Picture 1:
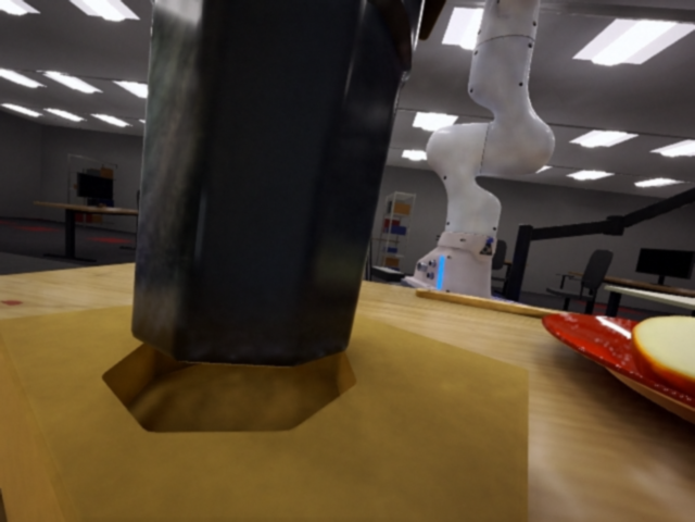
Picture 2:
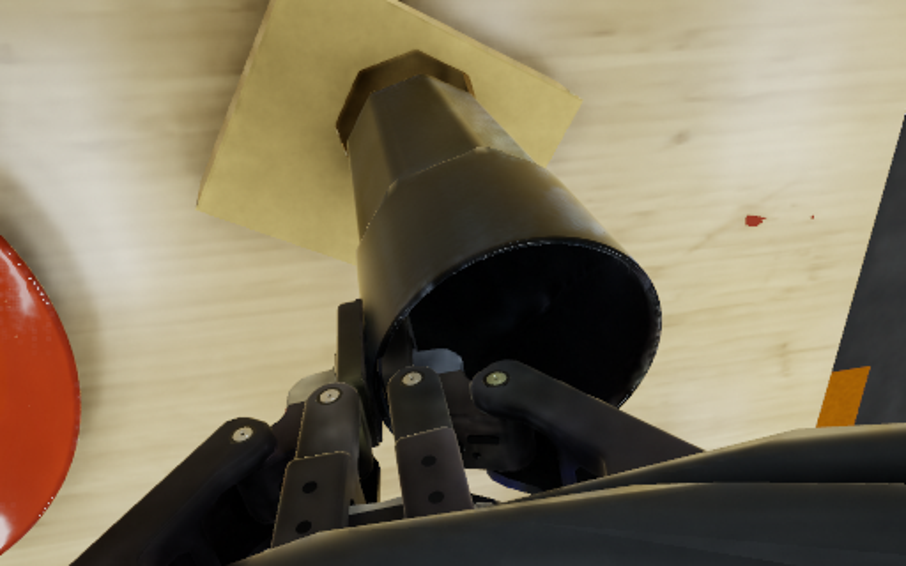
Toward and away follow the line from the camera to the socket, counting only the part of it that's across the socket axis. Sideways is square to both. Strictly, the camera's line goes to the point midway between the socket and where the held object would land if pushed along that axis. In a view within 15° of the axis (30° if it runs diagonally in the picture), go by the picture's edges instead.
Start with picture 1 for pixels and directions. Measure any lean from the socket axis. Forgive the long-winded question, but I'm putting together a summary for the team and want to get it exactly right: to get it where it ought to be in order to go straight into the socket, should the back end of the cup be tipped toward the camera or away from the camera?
Toward

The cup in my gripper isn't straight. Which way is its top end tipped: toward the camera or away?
Away from the camera.

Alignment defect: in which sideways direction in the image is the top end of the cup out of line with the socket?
Right

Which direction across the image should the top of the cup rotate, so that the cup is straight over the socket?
Left

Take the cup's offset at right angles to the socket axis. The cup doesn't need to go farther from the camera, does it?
No, it doesn't.

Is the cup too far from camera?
Yes
